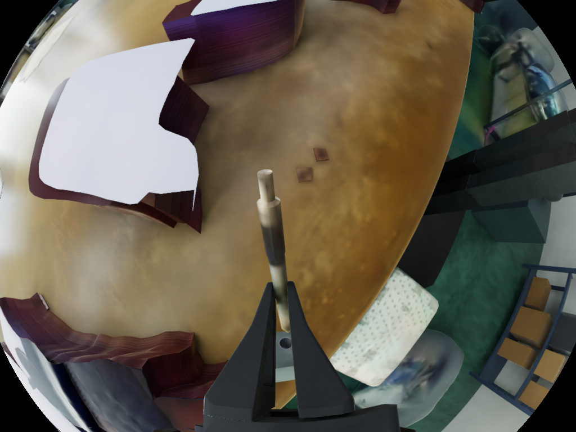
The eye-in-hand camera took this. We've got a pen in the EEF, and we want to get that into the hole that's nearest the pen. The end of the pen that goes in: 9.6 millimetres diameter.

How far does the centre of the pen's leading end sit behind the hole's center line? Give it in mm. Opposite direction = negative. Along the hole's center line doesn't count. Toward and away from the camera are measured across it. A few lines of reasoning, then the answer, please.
Leading end at (288, 332), hole at (286, 343)
Gap along the axis ≈ 0.8 mm
Pushed straight in, it lands at (288, 333)
Its miss has a component of 10.3 px away from the viewer
Scale that way ≈ 1.03 px/mm
Offset = 10.3 / 1.03 = 10.0 mm
Answer: 10.0

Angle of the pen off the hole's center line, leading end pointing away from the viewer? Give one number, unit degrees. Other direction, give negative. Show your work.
Leading end at (288, 332)
50 mm back along its center line: (283, 301)
If it were straight, that would be at (291, 295)
The difference has a component of 6.0 px toward the viewer
At about 1.17 px/mm, that's 6.0 / 1.17 = 5.1 mm
Its tail end leans asin(5.1 / 50) = 6° that way, so its leading end points away from the viewer
Answer: 6

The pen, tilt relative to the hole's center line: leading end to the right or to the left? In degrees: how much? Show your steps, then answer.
Leading end at (288, 332)
50 mm back along its center line: (283, 301)
If it were straight, that would be at (291, 295)
The difference has a component of 8.1 px to the left
At about 1.53 px/mm, that's 8.1 / 1.53 = 5.3 mm
Its tail end leans asin(5.3 / 50) = 6° that way, so its leading end points to the right
Answer: right, 6°
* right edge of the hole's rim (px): (292, 343)
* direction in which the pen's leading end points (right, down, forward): [0.07, 0.82, 0.57]
